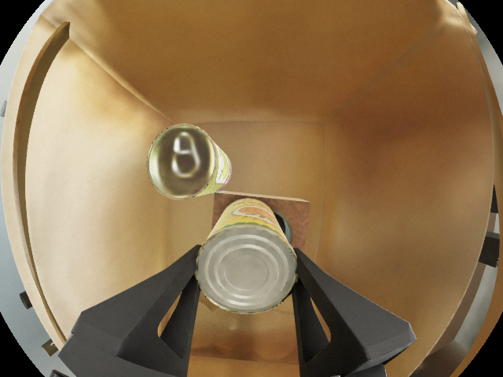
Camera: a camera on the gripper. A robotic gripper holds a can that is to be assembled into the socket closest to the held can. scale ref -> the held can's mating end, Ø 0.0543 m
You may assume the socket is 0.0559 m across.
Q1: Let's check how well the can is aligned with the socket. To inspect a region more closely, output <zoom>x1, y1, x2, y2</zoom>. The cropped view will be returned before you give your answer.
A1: <zoom>150, 150, 320, 320</zoom>
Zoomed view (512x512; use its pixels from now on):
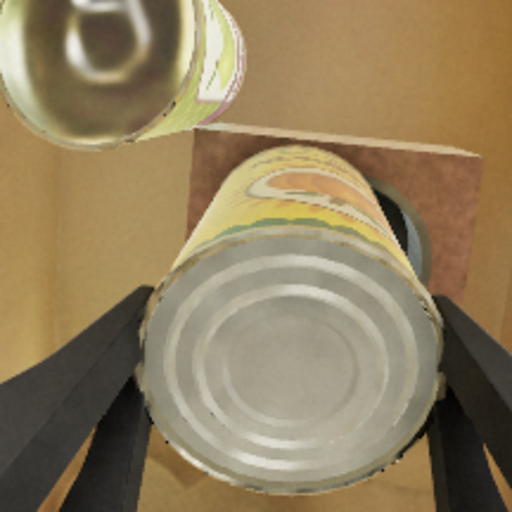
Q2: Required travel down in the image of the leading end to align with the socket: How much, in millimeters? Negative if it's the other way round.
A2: 13.3
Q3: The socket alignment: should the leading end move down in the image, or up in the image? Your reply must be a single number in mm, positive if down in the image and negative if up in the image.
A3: 13.3
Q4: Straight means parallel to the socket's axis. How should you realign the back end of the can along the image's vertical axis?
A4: Tilt it up
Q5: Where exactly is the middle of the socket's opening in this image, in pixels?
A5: [338, 265]
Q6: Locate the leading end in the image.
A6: [295, 231]
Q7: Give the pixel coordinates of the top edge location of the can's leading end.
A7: [295, 144]
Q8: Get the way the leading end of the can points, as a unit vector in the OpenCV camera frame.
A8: [-0.01, -0.10, 1.00]
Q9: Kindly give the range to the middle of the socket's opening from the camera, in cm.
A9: 19.4 cm
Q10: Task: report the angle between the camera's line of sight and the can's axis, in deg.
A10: 17
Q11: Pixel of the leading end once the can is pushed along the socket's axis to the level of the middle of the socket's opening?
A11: [296, 225]
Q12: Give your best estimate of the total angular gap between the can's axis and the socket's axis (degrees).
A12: 4
